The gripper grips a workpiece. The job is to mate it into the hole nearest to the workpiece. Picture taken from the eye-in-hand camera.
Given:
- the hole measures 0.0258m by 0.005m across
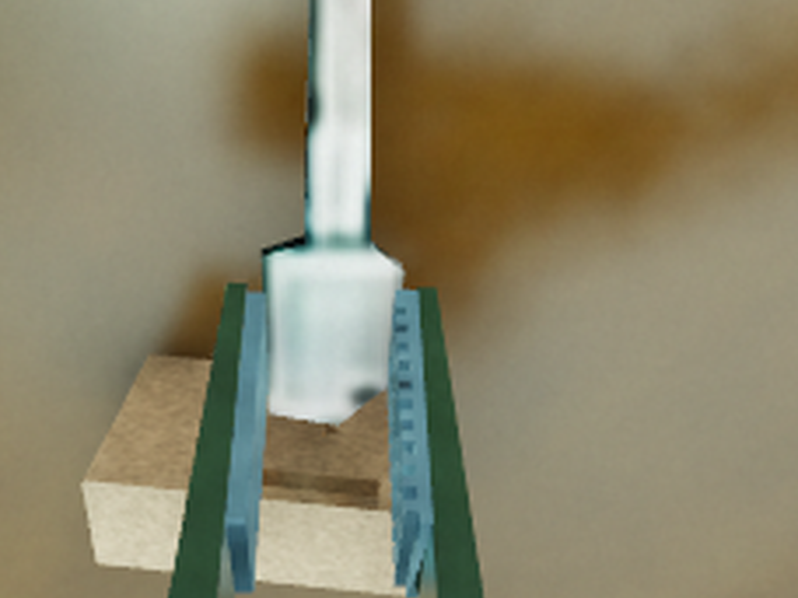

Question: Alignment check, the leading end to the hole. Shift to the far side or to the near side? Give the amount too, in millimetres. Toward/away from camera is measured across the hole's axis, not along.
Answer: 0.2 mm to the far side
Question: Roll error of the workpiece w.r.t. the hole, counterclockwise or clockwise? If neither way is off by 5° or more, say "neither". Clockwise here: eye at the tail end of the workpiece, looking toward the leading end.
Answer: counterclockwise
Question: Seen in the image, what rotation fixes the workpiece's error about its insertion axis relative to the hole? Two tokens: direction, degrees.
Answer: clockwise 13.5
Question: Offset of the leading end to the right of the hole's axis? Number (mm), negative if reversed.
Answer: 2.0
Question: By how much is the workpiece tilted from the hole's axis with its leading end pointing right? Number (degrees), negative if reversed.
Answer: 0.2
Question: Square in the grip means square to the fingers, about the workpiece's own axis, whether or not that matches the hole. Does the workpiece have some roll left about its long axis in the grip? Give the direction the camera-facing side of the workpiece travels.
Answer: no
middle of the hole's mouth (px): (317, 482)
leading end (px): (328, 421)
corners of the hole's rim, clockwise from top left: (258, 468), (380, 480), (378, 497), (253, 484)
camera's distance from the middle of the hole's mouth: 19.6 cm
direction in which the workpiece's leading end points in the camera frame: [-0.06, 0.81, 0.59]
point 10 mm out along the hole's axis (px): (317, 446)
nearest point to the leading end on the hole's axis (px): (318, 420)
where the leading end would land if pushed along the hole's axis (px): (327, 483)
